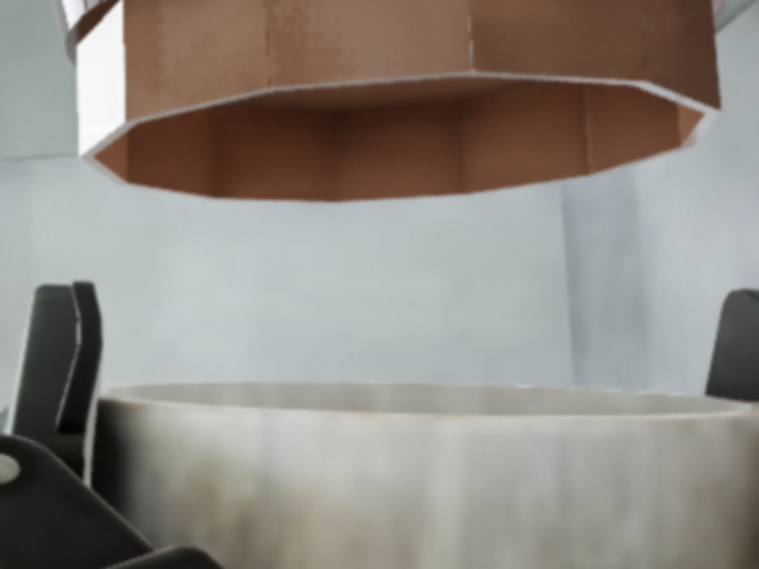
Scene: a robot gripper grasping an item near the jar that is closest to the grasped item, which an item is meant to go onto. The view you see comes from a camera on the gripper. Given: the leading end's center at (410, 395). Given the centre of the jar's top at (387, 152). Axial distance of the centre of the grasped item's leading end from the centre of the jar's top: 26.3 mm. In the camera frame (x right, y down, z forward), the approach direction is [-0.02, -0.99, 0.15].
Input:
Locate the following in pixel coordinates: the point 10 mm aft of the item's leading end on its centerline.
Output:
(410, 487)
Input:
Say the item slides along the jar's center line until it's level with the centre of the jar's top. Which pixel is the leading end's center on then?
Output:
(398, 159)
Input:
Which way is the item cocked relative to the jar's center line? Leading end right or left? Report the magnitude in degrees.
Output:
3° right
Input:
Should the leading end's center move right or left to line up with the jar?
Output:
Left
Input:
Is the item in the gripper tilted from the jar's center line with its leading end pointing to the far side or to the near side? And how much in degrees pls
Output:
4° to the near side
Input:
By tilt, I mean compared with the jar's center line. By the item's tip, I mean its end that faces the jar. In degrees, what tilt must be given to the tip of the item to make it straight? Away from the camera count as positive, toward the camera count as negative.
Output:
+4°
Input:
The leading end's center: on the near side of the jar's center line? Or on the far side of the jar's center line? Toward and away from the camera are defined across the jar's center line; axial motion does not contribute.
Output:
Far side
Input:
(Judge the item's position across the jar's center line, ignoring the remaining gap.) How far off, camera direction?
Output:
4.9 mm too far from the camera.
